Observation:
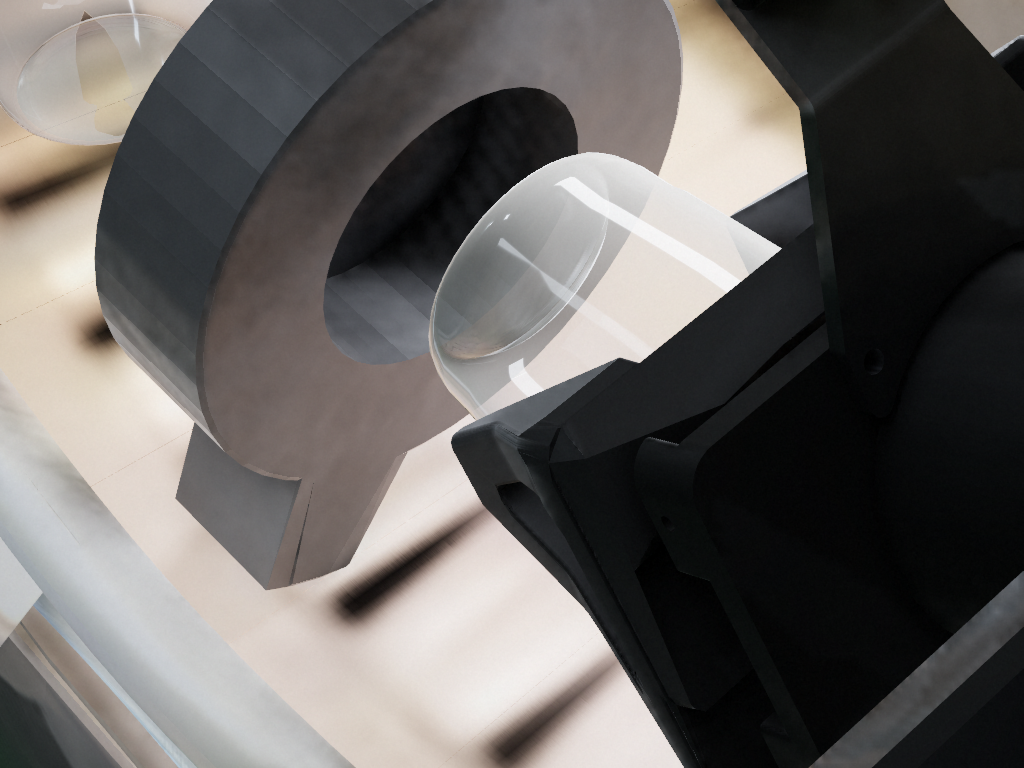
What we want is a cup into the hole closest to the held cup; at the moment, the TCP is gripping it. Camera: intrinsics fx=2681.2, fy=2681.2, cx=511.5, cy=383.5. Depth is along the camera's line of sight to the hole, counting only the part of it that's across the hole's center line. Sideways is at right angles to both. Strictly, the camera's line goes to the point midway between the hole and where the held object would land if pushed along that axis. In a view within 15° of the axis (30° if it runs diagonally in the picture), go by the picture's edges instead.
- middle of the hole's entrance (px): (454, 229)
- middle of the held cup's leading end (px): (523, 261)
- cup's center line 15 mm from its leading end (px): (584, 311)
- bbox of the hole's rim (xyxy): [323, 87, 577, 364]
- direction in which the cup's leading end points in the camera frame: [-0.68, -0.58, 0.44]
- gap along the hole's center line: 14.9 mm
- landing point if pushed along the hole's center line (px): (466, 213)
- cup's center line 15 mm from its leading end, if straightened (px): (581, 312)

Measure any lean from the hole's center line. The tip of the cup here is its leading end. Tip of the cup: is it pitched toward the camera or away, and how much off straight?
Toward, 2.2°

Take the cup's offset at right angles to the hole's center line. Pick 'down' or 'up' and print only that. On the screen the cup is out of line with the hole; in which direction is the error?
up

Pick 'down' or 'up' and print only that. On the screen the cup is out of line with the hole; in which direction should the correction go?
down
